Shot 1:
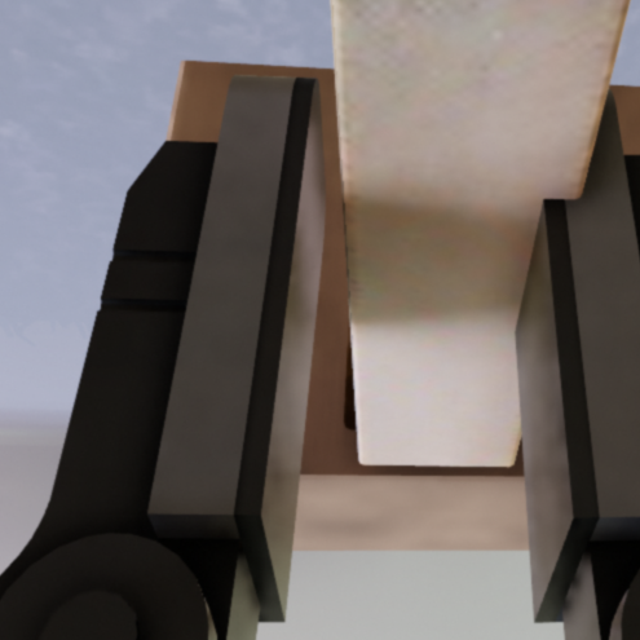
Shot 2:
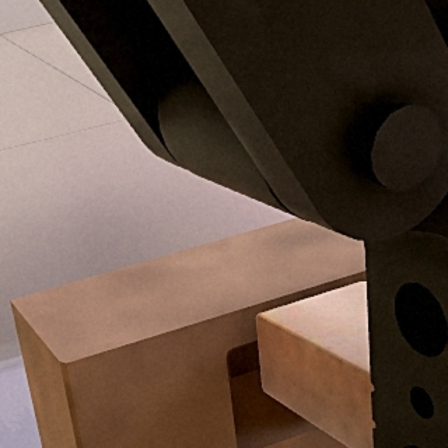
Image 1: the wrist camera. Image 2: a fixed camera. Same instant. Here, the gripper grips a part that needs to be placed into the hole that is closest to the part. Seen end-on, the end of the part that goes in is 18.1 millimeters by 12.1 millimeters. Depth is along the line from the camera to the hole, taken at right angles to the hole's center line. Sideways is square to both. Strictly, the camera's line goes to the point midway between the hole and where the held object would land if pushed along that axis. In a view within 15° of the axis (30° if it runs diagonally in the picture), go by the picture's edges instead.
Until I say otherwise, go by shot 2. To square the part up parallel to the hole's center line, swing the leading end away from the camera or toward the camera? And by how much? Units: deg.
away, 1°
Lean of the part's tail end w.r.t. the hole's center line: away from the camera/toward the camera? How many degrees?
away, 1°
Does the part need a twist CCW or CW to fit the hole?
It needs a 2° twist CCW.
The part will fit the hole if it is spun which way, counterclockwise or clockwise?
counterclockwise
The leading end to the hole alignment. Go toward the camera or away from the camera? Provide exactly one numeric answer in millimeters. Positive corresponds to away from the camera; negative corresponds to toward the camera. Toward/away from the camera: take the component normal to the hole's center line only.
5.3
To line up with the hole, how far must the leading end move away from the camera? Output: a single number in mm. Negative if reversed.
5.3
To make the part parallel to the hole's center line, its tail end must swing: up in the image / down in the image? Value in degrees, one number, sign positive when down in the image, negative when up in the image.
3
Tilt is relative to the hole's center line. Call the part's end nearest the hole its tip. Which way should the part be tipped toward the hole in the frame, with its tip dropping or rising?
rising
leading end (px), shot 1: [437, 417]
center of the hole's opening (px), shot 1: [441, 363]
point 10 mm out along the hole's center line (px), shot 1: [449, 324]
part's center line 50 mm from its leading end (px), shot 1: [461, 178]
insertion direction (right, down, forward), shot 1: [-0.14, 0.64, 0.76]
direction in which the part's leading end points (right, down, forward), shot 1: [-0.08, 0.62, 0.78]
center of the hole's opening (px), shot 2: [304, 380]
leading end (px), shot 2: [312, 335]
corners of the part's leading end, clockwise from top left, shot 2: [253, 313], [363, 278], [366, 355], [260, 391]
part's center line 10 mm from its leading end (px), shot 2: [356, 358]
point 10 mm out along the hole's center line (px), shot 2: [342, 409]
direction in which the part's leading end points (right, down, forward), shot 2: [-0.38, -0.31, 0.87]
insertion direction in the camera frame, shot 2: [-0.33, -0.34, 0.88]
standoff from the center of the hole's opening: 2.0 mm
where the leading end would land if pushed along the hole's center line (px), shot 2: [304, 330]
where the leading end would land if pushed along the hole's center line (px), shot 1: [436, 424]
